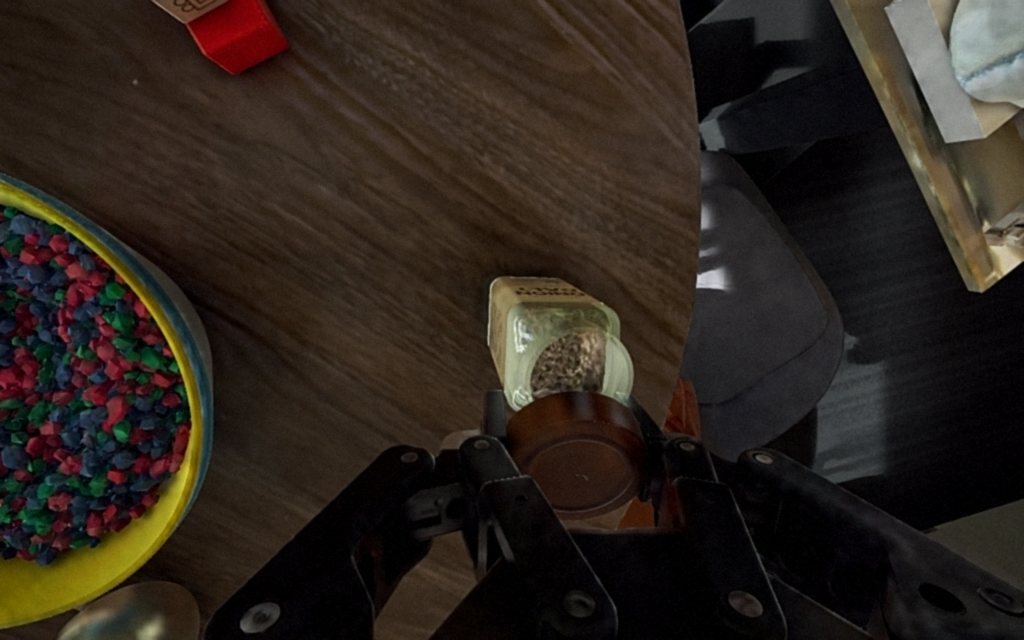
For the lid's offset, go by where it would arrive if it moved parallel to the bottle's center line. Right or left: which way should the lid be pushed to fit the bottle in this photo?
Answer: It should be pushed to the right.
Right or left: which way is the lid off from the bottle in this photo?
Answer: It's off to the left.
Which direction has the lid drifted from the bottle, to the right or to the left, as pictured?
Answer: It has drifted to the left.
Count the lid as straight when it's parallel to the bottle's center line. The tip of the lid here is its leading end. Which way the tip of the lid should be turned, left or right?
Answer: It should be turned to the left.
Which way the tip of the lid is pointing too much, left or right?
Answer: It points too much to the right.
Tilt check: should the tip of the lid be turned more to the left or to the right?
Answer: left
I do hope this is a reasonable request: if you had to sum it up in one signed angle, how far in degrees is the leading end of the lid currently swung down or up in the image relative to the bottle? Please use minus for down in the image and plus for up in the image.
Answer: +18.3°
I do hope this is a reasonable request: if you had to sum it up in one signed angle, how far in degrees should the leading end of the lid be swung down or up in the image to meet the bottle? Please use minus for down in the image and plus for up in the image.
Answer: -18.3°
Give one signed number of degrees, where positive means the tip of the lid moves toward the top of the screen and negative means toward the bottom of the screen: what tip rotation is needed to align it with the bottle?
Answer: -18.3
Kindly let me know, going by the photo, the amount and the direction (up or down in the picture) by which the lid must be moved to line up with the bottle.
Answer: Up, 16 mm
